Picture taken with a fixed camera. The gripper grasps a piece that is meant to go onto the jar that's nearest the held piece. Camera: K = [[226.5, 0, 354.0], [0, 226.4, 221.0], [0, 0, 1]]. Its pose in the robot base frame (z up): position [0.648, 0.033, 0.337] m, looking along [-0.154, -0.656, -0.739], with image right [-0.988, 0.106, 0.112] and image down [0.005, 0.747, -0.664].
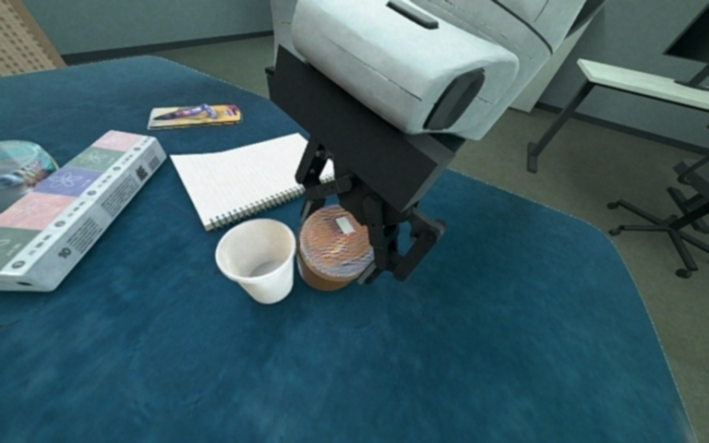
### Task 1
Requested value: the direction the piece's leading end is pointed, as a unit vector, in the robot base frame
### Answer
[0.03, -0.21, -0.98]

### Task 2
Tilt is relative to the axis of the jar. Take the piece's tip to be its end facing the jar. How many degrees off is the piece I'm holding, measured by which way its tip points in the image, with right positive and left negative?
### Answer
-3°

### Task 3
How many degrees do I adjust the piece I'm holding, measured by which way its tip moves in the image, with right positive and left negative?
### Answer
3°

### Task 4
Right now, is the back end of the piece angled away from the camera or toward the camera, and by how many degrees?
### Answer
Toward the camera, 12 degrees

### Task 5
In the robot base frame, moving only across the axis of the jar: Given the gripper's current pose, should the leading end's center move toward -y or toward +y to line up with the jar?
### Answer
-y

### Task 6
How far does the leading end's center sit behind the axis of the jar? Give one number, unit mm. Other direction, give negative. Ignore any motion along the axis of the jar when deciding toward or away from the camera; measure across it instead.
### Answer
-16.0

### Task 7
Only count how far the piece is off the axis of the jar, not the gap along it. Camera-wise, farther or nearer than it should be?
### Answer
Nearer

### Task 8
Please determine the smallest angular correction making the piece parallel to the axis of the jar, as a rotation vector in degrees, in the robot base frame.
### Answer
[12, 2, 0]
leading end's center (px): (339, 243)
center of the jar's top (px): (329, 236)
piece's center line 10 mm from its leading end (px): (340, 239)
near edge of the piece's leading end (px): (336, 281)
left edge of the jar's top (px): (296, 234)
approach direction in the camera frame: [-0.11, 0.66, 0.74]
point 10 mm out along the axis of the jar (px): (330, 231)
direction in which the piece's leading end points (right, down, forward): [-0.16, 0.49, 0.86]
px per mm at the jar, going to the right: 0.9
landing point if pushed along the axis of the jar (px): (338, 248)
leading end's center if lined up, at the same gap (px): (330, 231)
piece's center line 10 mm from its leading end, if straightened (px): (339, 237)
